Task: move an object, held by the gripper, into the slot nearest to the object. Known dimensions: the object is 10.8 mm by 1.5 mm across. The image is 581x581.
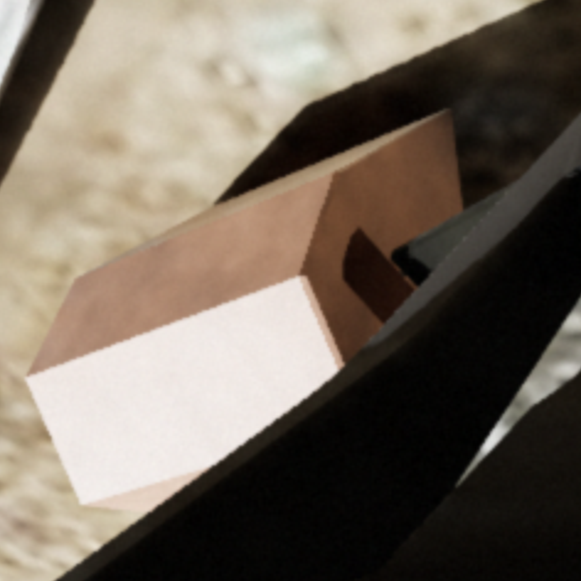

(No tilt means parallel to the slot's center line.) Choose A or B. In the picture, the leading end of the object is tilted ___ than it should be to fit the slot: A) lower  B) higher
A

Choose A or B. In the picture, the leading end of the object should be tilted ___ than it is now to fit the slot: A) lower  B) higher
B

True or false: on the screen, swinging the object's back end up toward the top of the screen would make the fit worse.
True

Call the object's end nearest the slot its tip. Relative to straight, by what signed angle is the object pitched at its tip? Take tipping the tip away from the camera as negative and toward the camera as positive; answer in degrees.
-7°

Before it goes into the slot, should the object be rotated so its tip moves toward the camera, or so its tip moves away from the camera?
It should be rotated so its tip moves toward the camera.

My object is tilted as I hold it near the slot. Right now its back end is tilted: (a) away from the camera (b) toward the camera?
b

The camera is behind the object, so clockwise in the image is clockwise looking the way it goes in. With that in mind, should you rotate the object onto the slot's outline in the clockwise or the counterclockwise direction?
Rotate it in the counterclockwise direction.

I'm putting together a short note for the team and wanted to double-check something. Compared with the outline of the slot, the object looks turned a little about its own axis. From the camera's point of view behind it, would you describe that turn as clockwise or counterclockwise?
Clockwise

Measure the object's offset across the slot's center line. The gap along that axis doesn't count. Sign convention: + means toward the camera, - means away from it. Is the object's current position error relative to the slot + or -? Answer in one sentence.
The error is +.
